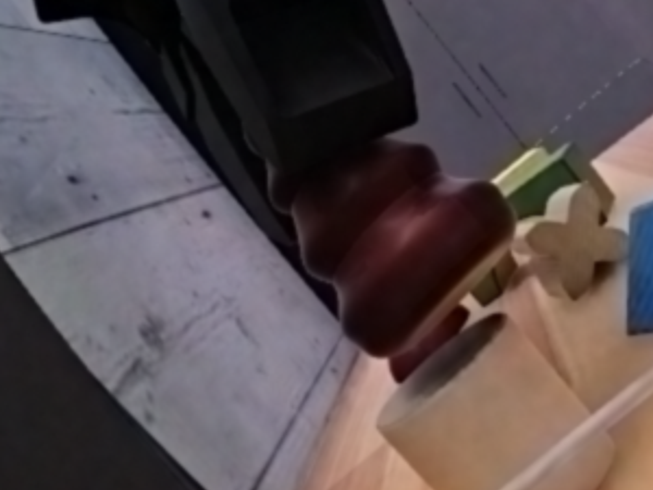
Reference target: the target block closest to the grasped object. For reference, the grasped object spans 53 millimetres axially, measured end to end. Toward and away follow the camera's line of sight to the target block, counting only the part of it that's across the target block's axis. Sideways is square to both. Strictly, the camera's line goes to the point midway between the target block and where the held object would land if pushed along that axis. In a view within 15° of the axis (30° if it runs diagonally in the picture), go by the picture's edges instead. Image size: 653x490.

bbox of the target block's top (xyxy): [373, 309, 505, 427]
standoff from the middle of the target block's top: 7.3 mm
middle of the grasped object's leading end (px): (456, 296)
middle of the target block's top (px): (438, 367)
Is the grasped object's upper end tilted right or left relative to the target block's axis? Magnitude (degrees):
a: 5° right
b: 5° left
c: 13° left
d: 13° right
b
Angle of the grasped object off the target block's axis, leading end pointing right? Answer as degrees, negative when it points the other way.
+5
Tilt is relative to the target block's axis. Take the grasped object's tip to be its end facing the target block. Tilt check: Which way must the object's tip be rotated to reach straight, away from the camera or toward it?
The tip must be rotated 13° away from the camera.
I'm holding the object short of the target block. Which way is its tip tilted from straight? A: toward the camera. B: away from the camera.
A
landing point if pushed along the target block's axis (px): (485, 331)
